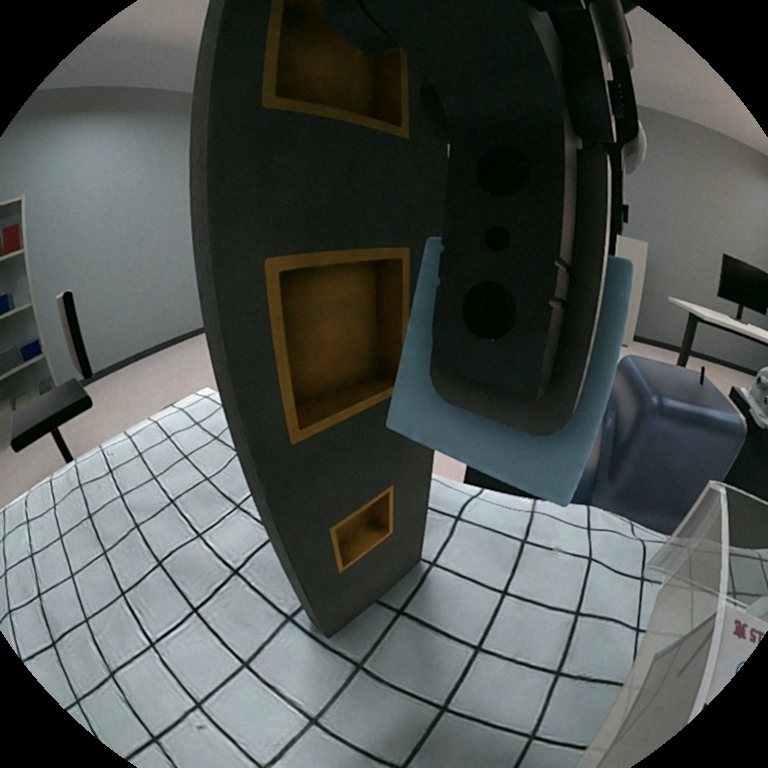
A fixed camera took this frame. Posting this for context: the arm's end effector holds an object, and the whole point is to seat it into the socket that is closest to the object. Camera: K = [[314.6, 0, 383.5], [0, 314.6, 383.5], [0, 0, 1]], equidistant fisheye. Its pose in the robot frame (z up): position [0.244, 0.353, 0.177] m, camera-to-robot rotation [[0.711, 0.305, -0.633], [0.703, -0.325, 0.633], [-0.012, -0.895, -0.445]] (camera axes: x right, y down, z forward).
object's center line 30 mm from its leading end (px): (584, 378)
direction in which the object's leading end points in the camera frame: [-0.74, -0.28, 0.62]

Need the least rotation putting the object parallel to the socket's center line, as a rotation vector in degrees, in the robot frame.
[0, 1, -2]

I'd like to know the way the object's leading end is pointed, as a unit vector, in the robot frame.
[-1.00, -0.04, -0.01]
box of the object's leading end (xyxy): [383, 236, 495, 426]
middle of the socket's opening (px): (352, 338)

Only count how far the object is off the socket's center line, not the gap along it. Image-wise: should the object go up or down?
Down

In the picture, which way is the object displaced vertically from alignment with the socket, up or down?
Up

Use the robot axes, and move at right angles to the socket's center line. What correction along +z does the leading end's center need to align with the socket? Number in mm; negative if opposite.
-2
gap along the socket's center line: 23 mm

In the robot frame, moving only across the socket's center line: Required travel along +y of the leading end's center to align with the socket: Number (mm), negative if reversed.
-9

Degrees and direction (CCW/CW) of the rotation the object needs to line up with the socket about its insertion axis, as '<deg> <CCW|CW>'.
20 CCW

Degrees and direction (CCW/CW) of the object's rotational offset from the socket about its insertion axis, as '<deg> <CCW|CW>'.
20 CW
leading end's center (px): (451, 341)

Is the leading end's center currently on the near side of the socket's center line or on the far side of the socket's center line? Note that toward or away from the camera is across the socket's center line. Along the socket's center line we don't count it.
far side

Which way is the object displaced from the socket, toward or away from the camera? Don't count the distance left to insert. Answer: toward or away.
away

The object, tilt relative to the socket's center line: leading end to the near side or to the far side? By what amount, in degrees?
near side, 2°

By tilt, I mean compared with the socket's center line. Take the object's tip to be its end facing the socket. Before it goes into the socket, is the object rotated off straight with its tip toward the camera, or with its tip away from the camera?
It's rotated with its tip toward the camera.

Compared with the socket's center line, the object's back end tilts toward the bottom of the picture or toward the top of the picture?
up

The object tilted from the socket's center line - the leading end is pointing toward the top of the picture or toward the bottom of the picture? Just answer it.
down
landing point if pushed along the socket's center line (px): (377, 322)
